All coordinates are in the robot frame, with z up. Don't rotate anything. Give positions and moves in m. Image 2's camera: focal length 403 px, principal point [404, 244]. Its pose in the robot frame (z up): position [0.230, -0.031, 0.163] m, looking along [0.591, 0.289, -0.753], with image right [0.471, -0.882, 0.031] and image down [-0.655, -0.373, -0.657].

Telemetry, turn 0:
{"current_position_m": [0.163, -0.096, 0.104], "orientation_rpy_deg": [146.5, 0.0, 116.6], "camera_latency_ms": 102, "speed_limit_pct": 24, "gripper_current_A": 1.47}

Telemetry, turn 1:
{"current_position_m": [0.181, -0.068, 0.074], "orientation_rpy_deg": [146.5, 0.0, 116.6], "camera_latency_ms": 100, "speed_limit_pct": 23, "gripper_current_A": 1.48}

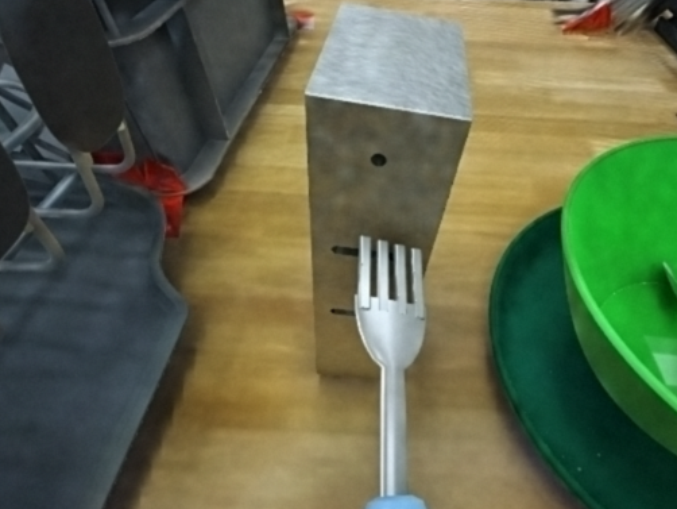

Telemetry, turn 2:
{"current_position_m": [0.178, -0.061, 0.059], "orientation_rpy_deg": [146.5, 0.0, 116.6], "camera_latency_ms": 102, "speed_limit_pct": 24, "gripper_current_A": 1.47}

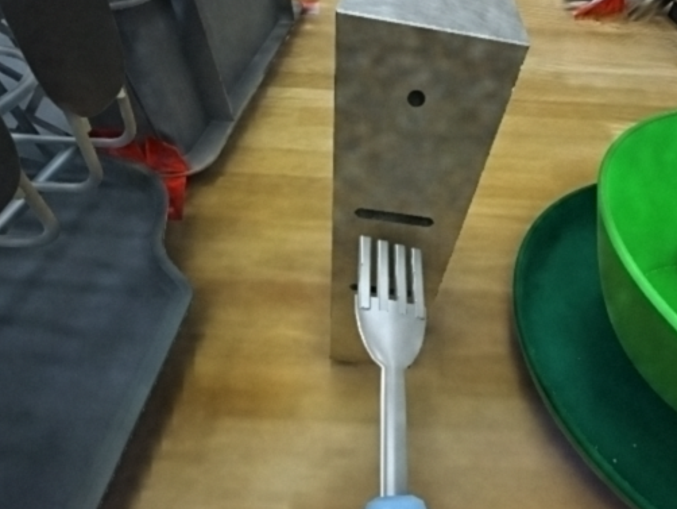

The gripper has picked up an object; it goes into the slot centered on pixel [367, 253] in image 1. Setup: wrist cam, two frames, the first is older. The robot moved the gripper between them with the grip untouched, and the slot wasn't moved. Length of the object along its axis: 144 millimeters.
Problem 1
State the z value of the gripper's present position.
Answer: 0.059 m
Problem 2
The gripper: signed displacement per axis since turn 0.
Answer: [0.015, 0.035, -0.045]
